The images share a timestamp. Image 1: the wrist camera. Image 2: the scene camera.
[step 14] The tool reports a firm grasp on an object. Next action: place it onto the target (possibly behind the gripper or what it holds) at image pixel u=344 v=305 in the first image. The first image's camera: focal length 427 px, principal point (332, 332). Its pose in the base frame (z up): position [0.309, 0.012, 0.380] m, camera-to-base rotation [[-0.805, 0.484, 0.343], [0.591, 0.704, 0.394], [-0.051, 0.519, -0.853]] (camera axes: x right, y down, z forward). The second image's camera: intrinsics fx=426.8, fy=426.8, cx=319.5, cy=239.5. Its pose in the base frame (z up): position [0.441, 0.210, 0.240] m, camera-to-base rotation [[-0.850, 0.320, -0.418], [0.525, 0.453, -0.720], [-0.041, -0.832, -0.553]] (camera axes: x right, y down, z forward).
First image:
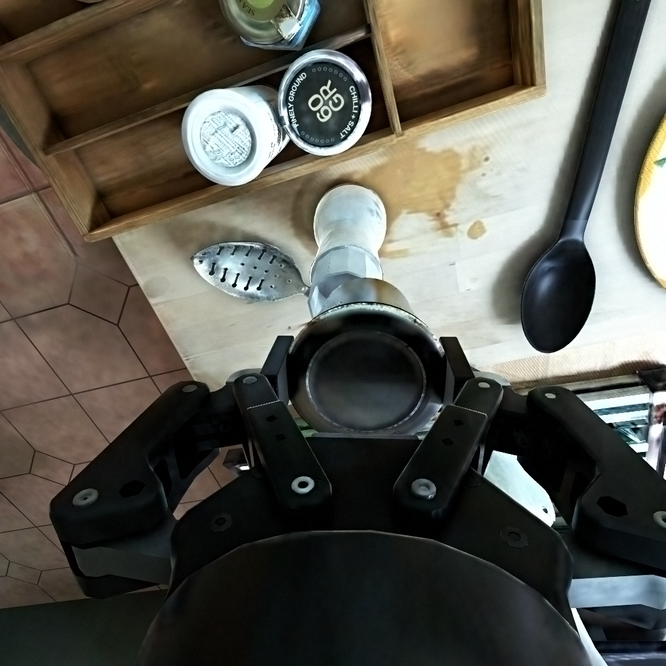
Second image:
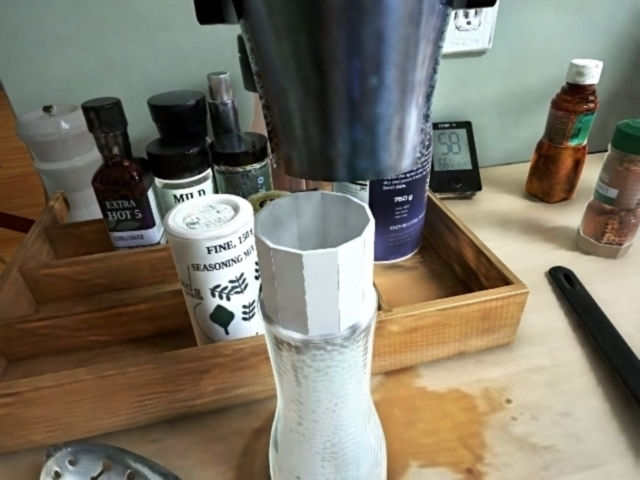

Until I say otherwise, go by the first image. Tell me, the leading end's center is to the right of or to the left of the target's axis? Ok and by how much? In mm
right, 12.0 mm
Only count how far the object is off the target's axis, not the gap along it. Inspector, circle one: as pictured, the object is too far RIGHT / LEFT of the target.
Right
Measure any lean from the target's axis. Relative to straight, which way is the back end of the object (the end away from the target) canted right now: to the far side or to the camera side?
Camera side
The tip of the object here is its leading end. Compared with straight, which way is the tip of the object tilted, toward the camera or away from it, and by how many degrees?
Away from the camera, 6.4°
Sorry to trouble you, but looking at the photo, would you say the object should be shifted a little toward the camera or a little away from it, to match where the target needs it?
away
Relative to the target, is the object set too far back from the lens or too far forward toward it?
Too far forward toward the lens, 1.8 mm.
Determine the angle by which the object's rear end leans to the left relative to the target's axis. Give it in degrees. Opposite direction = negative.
+1.4
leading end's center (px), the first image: (366, 321)
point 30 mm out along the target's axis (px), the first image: (342, 332)
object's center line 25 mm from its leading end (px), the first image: (366, 342)
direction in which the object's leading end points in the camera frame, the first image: [0.08, -0.42, 0.90]
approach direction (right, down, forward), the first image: [0.05, -0.52, 0.85]
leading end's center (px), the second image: (347, 157)
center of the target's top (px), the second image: (313, 218)
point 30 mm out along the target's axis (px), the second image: (308, 133)
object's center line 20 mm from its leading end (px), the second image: (346, 91)
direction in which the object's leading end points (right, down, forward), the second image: [0.06, 0.89, 0.46]
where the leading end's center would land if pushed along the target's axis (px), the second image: (348, 215)
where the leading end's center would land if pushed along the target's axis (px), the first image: (365, 302)
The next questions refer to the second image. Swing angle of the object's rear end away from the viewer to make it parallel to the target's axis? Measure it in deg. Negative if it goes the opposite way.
-6.4
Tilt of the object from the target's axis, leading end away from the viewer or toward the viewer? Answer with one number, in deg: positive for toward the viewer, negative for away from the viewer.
+6.4
